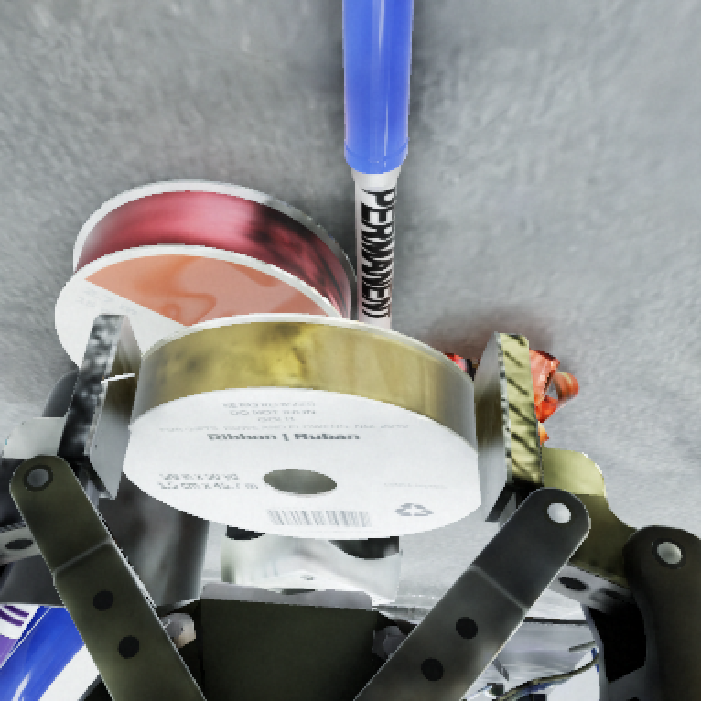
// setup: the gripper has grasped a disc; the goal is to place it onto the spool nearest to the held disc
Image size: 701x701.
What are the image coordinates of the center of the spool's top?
[205, 355]
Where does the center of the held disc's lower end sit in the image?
[302, 416]
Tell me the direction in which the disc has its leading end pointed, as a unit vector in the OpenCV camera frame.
[0.10, -0.90, 0.43]
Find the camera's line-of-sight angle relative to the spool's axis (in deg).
56.9°
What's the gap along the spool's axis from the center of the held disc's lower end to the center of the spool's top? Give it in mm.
29 mm
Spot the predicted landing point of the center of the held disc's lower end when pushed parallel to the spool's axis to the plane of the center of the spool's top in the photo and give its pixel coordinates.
[310, 334]
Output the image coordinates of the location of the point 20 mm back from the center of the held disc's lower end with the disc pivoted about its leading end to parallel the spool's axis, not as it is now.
[296, 480]
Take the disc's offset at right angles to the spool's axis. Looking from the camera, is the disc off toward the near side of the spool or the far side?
Near side
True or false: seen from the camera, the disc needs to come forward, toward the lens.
False
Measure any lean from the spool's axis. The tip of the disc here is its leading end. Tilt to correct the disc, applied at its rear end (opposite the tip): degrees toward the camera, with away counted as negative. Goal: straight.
1.5°
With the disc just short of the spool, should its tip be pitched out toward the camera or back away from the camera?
Back away from the camera
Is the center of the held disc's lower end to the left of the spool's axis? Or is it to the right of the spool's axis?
right
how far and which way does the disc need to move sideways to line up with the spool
32 mm left
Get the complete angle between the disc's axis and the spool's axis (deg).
1.5°
